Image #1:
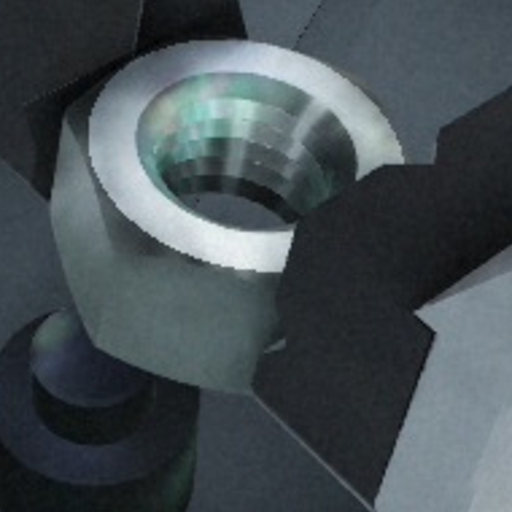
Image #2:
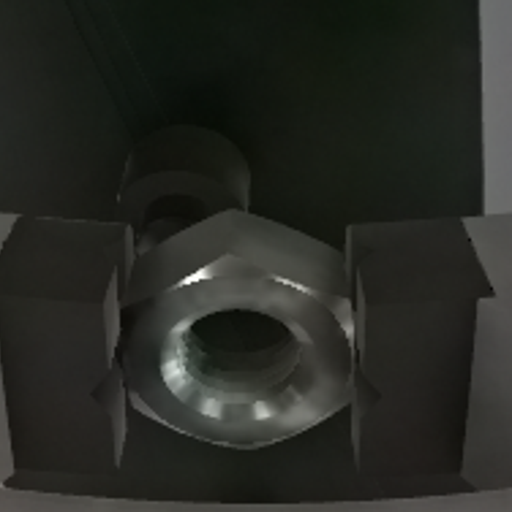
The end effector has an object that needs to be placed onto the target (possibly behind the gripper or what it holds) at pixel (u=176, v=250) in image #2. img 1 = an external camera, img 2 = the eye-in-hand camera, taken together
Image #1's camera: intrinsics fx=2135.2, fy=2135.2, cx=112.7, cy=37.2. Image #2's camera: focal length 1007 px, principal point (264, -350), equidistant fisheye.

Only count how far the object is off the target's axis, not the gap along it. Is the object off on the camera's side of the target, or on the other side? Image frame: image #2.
the camera's side
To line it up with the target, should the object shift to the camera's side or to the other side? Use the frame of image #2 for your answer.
the other side
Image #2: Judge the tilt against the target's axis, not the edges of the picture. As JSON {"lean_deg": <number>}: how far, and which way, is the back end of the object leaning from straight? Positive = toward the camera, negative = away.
{"lean_deg": 8.1}
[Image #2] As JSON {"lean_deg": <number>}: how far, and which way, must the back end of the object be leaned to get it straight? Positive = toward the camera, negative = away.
{"lean_deg": -8.1}
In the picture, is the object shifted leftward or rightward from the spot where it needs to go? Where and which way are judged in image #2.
It's shifted rightward.
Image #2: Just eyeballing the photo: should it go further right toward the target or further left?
It should go further left.
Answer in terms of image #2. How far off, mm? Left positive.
-7 mm
